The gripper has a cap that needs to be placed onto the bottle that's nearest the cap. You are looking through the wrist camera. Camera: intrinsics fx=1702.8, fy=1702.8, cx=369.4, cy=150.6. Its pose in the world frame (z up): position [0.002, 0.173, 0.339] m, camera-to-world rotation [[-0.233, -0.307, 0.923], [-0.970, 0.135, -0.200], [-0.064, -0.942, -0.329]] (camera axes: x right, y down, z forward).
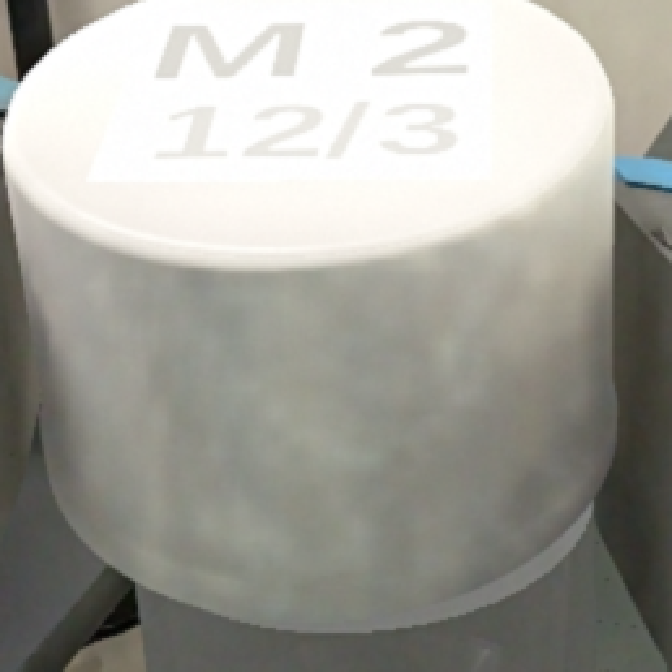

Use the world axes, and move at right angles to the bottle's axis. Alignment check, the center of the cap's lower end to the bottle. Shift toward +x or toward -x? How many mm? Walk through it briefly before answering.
Move to the right ≈ 1.6 mm, along [-0.18, -0.98, 0.00]
Move further from the camera ≈ 1.9 mm, along [0.98, -0.18, 0.00]
x: 1.6 × -0.18 + 1.9 × 0.98 = 1.6 mm
Answer: 1.6 mm +x
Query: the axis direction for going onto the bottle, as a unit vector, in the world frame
[0.00, 0.00, -1.00]
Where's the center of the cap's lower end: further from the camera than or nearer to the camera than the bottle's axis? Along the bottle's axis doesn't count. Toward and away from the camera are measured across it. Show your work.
Leading end at (331, 411), bottle at (360, 494)
Gap along the axis ≈ 8.2 mm
Pushed straight on, it lands at (339, 509)
Its miss has a component of 12.9 px nearer to the camera
Scale that way ≈ 6.96 px/mm
Offset = 12.9 / 6.96 = 1.9 mm
Answer: Nearer
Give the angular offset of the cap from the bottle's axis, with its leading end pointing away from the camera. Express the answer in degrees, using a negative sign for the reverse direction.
11
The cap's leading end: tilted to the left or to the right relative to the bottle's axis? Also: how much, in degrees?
0°
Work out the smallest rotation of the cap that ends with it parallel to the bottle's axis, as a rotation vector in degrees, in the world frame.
[2, 11, 0]
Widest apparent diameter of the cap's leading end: 573 px
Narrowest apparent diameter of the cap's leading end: 366 px
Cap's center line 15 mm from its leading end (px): (318, 239)
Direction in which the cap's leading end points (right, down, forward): [0.05, 0.86, 0.51]
